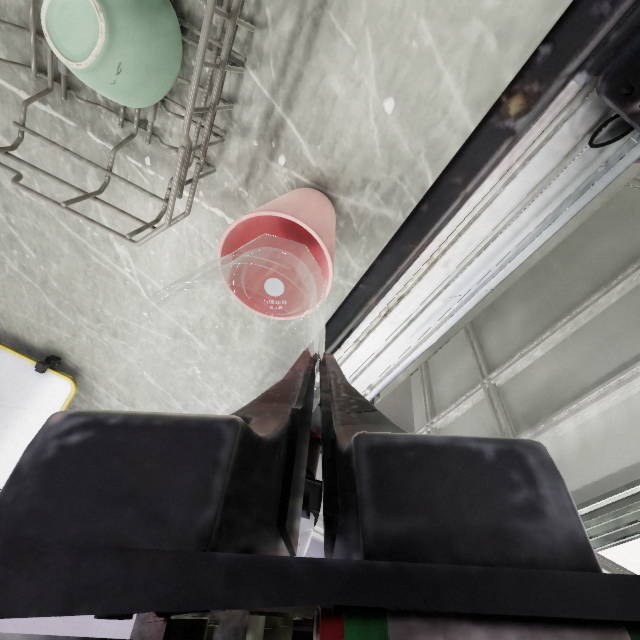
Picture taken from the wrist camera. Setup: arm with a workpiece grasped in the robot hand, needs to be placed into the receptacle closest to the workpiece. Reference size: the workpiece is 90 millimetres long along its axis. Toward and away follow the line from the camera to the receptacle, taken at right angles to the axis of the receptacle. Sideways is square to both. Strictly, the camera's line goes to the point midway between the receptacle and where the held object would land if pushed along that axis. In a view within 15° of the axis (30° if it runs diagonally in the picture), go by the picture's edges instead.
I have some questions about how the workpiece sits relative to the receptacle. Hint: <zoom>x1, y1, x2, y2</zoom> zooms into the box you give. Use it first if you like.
<zoom>170, 130, 460, 420</zoom>
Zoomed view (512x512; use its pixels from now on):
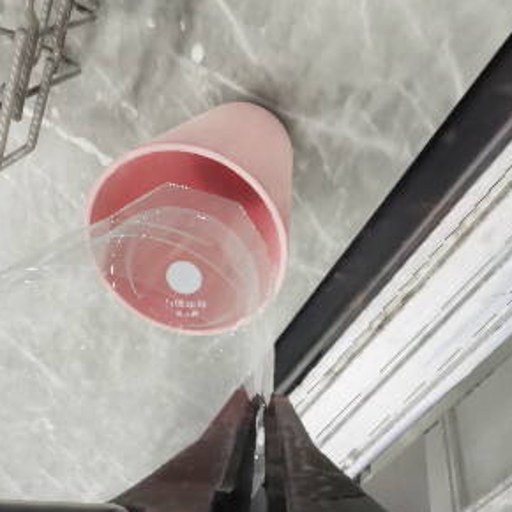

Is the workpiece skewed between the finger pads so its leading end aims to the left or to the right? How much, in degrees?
5.7° right

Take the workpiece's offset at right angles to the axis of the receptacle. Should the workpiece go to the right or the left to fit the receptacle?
It should go to the left.

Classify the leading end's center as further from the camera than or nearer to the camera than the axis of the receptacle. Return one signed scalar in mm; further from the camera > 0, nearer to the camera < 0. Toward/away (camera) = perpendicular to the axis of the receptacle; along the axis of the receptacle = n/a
-11.8

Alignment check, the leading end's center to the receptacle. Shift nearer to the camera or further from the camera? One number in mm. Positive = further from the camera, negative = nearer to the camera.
+11.8

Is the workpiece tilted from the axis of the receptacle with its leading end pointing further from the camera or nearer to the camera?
Further

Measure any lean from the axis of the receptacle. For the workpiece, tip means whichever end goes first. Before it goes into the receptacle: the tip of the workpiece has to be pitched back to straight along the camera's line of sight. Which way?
Toward the lens

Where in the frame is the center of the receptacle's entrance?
(183,248)

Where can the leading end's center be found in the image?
(188,270)

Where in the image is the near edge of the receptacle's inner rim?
(230,168)

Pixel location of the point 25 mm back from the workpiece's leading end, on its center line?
(170,301)

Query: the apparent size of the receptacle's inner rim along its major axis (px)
201

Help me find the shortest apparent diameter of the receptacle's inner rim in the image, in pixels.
170

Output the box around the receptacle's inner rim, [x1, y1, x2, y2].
[89, 150, 280, 330]

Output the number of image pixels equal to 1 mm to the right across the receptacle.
2.4

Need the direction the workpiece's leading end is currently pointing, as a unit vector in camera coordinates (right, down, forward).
[0.13, -0.51, 0.85]

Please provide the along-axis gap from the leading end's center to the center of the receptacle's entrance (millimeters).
31.5

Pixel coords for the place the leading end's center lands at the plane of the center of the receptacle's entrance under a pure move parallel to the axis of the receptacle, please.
(208,234)
